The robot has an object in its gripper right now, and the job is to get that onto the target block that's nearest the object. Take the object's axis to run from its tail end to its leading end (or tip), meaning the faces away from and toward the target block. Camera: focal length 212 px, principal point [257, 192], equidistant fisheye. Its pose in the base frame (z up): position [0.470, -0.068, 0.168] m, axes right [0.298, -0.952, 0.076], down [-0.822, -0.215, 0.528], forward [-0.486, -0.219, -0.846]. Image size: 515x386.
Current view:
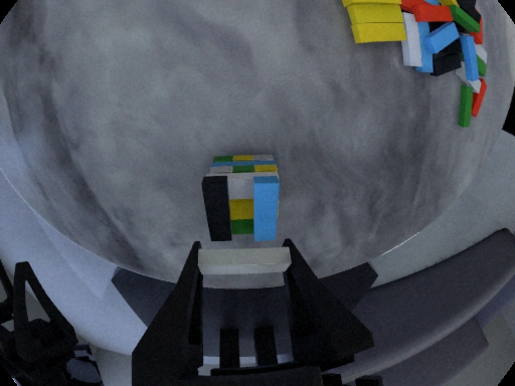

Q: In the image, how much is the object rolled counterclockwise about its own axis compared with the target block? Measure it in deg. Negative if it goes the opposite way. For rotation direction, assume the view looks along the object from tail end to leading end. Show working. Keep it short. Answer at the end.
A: Across its leading end, its midline runs from [200, 253] to [286, 251]
Matched to the target block, that would run from [200, 255] to [286, 250]
So it's rolled about 4° clockwise
Answer: -4
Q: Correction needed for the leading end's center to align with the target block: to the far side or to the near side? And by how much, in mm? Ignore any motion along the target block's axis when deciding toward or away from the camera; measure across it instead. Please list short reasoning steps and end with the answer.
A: Leading end at [243, 253], target block at [241, 211]
Gap along the axis ≈ 42.3 mm
Pushed straight on, it lands at [242, 210]
Its miss has a component of 0.4 px to the near side
Scale that way ≈ 1.08 px/mm
Offset = 0.4 / 1.08 = 0.4 mm
Answer: Far side, 0.4 mm
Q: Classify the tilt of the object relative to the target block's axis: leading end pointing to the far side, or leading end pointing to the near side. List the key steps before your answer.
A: If it were straight, the object would be seen about 48° from end-on
It's seen about 68° from end-on
Its tail end leans 68 - 48 = 20° to the far side, so its leading end points to the near side
Answer: Near side
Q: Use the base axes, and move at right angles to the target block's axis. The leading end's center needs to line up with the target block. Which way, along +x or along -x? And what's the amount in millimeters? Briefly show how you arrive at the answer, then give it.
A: Move right ≈ -0.3 mm, along [0.28, -0.96, 0.00]
Move to the far side ≈ 0.3 mm, along [-0.96, -0.28, 0.00]
x: -0.3 × 0.28 + 0.3 × -0.96 = -0.4 mm
Answer: -x, 0.4 mm
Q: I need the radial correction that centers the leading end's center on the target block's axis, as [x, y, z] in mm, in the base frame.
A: [-0.4, 0.1, 0.0]
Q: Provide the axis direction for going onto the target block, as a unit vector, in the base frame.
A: [0.00, 0.00, -1.00]
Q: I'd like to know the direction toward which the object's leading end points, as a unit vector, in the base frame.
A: [0.32, 0.11, -0.94]
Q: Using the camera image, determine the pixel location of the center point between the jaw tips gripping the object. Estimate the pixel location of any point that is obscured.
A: [242, 245]
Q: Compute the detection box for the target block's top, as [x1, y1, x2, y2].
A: [229, 201, 253, 220]
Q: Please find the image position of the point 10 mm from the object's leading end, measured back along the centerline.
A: [244, 269]
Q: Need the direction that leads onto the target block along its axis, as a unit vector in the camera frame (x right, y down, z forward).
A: [-0.08, -0.53, 0.85]
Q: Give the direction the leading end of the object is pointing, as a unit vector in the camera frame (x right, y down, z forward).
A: [-0.08, -0.78, 0.62]
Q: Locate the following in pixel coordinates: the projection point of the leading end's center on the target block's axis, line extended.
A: [243, 254]
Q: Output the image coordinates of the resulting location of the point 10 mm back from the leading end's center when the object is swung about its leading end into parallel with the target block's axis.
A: [244, 266]
